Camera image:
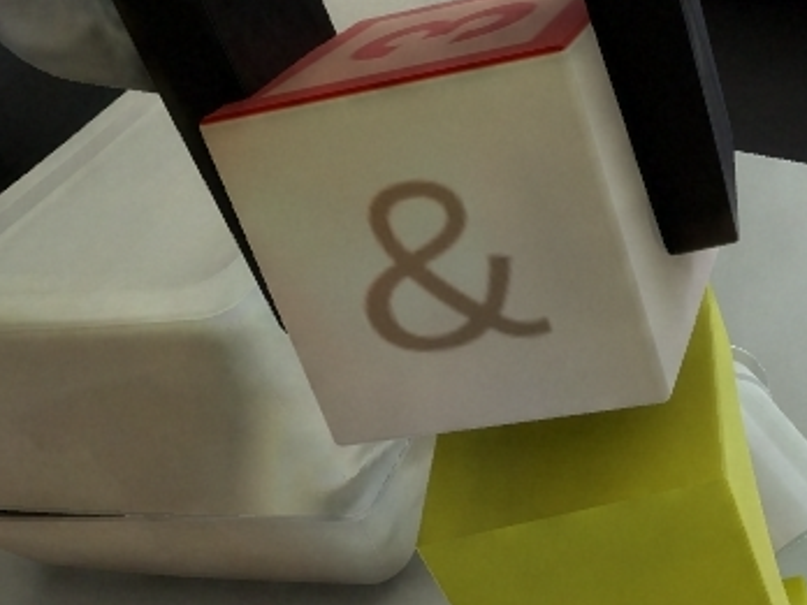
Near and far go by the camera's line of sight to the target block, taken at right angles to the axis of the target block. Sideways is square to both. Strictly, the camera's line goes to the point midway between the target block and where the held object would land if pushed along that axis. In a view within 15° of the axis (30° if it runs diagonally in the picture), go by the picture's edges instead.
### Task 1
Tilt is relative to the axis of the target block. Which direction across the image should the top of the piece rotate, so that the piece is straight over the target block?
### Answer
Left
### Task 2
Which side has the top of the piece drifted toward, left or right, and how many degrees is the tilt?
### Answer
Right, 4°
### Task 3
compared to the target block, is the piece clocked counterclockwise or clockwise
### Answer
clockwise
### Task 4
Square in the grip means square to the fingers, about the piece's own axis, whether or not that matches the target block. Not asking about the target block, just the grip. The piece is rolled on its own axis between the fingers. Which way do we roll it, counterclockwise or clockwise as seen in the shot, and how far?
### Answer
Counterclockwise, 7°
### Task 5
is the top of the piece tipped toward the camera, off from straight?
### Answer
no
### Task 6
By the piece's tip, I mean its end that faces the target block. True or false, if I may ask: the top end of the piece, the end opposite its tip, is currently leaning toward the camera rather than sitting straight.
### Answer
False
